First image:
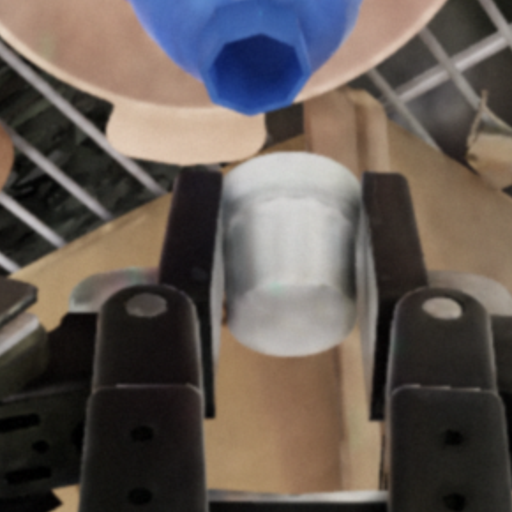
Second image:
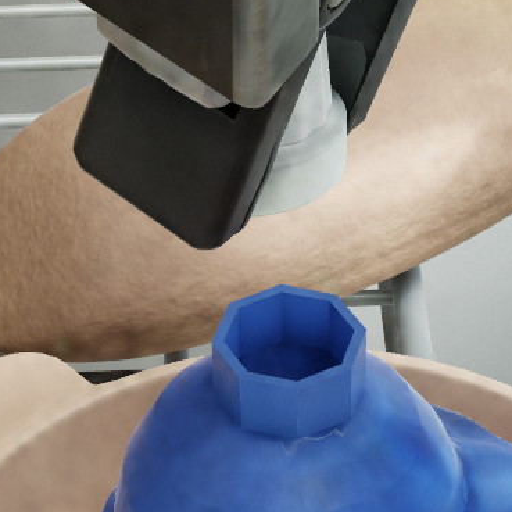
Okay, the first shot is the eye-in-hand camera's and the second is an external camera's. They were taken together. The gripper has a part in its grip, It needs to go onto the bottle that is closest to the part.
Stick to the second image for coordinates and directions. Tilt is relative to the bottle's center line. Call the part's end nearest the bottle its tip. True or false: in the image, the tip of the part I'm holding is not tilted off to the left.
True
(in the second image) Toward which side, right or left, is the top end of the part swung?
left
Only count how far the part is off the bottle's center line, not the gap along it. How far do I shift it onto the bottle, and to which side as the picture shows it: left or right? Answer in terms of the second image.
5.1 mm to the right
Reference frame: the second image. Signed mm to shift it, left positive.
-5.1 mm
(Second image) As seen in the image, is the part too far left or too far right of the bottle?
Too far left
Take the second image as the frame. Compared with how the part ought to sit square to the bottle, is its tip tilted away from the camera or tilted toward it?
Toward it
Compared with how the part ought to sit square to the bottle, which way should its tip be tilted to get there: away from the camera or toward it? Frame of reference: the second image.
Away from the camera
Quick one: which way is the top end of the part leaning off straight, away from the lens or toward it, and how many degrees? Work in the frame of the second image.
Away from the lens, 6°
